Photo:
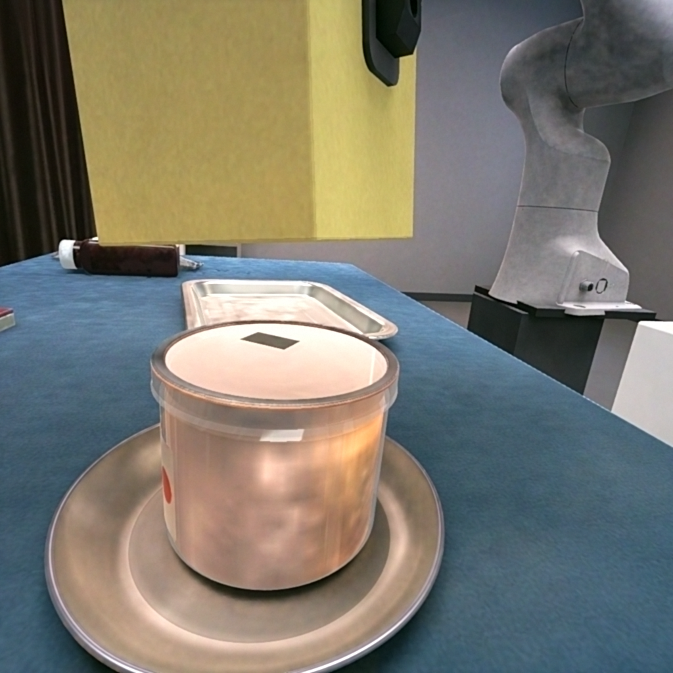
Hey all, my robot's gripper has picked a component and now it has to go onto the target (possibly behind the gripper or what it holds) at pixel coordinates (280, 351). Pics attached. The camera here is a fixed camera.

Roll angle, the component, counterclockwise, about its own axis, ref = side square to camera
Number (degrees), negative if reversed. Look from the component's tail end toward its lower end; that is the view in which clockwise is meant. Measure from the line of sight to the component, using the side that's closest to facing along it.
-35

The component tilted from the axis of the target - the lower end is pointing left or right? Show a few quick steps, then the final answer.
Lower end at [274, 242]
50 mm back along its center line: [264, 62]
If it were straight, that would be at [280, 58]
The difference has a component of 16.9 px left
At about 3.62 px/mm, that's 16.9 / 3.62 = 4.7 mm
Its tail end leans asin(4.7 / 50) = 5° that way, so its lower end points right
=> Right

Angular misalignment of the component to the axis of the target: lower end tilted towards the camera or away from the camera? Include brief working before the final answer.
If it were straight, the component would be seen about 85° from end-on
It's seen about 90° from end-on
Its tail end leans 90 - 85 = 5° away from the camera, so its lower end points towards the camera
=> Towards

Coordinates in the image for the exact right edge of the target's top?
[396, 355]

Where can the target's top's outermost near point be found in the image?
[280, 406]

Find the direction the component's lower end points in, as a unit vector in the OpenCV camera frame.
[0.02, 0.97, 0.23]

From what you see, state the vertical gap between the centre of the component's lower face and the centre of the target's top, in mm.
37.3 mm

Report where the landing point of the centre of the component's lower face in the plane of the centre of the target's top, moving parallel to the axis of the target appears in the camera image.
[270, 353]
